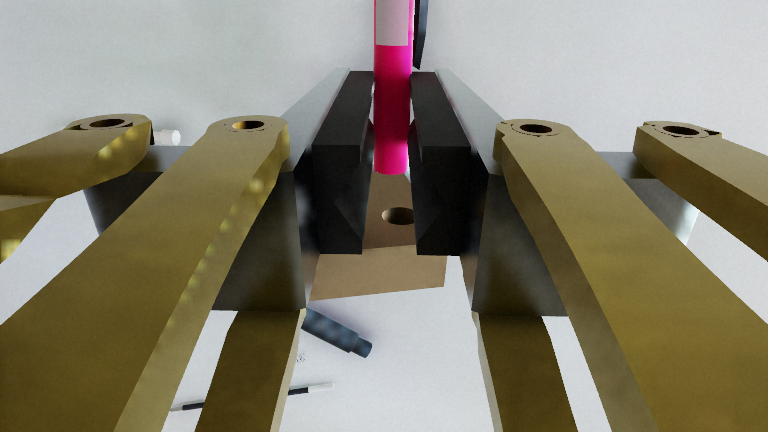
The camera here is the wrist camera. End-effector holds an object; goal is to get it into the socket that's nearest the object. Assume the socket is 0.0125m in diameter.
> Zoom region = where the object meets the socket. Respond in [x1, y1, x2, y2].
[250, 30, 530, 310]
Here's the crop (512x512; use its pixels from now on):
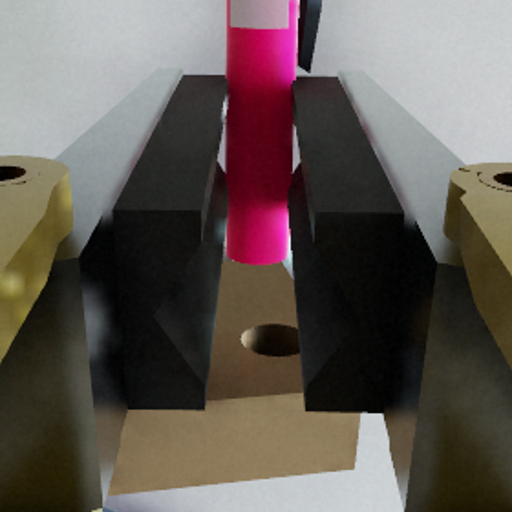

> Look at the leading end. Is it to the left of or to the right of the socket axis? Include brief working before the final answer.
Leading end at (257, 253), socket at (275, 339)
Gap along the axis ≈ 15.6 mm
Pushed straight in, it lands at (254, 332)
Its miss has a component of 21.6 px to the left
Scale that way ≈ 5.5 px/mm
Offset = 21.6 / 5.5 = 3.9 mm
Answer: left

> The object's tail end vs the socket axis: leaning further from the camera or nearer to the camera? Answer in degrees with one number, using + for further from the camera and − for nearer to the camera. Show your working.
Leading end at (257, 253)
30 mm back along its center line: (260, 72)
If it were straight, that would be at (263, 73)
The difference has a component of 0.4 px further from the camera
At about 1.08 px/mm, that's 0.4 / 1.08 = 0.4 mm
Its tail end leans asin(0.4 / 30) = 1° that way, so its leading end points nearer to the camera
Answer: 1
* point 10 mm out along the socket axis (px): (278, 289)
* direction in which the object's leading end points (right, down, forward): [-0.01, 0.89, 0.46]
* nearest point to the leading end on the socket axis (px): (279, 259)
